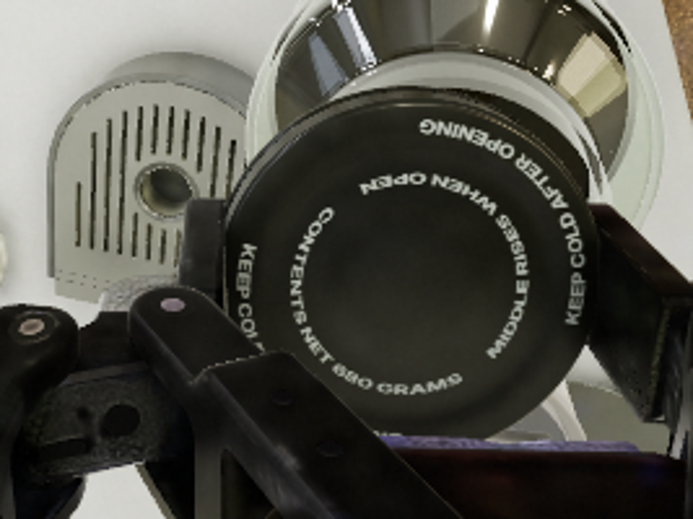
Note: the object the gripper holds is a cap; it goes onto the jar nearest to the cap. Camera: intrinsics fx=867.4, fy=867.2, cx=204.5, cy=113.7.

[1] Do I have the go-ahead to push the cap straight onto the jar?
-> No. Tilt the cap's back end 13 degrees left and 11 degrees to the far side, pivoting on its leading end. Shift the cap 8.0 mm right and 2.6 mm to the near side. Then push it straight on.
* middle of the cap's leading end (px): [398, 266]
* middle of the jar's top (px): [443, 224]
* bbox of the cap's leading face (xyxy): [214, 85, 585, 433]
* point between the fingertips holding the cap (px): [386, 230]
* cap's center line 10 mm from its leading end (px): [409, 288]
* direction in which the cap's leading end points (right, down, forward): [0.02, -0.20, 0.98]
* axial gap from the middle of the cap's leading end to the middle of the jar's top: 12.2 mm
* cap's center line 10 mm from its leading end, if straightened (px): [396, 298]
